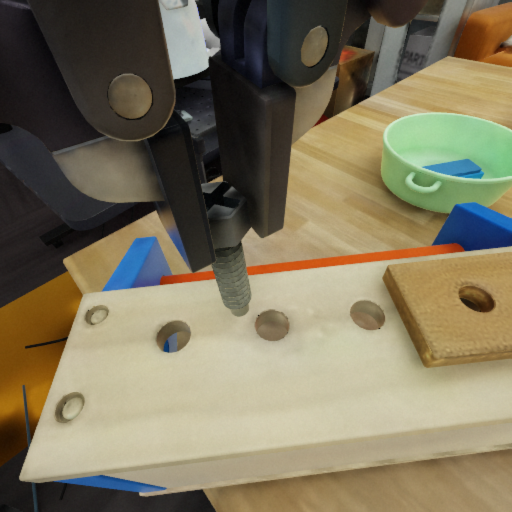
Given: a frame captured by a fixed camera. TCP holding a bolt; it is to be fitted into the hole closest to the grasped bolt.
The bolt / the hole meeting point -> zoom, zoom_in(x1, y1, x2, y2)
zoom_in(140, 240, 310, 410)
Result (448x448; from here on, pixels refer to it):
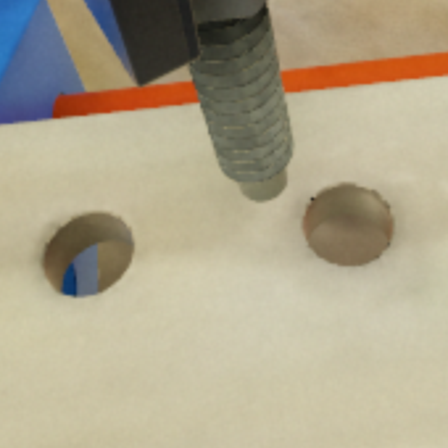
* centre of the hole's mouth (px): (347, 223)
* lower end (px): (263, 182)
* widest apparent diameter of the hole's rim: 89 px
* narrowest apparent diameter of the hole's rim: 81 px
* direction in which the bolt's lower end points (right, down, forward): [0.10, 0.70, 0.71]
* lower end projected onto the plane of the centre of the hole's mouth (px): (269, 217)
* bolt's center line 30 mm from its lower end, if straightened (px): (240, 50)
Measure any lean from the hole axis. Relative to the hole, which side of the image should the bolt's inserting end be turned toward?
Left
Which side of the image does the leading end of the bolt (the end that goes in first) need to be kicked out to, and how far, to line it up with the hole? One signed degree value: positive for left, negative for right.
3°
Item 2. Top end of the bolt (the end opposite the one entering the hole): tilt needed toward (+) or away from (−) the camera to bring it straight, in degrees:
4°
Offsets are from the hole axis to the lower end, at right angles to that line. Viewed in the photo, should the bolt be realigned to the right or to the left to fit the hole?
Right
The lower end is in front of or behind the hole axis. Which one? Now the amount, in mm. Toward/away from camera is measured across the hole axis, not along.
behind, 2 mm
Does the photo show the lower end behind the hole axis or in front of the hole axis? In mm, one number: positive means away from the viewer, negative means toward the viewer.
2
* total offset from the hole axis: 12 mm
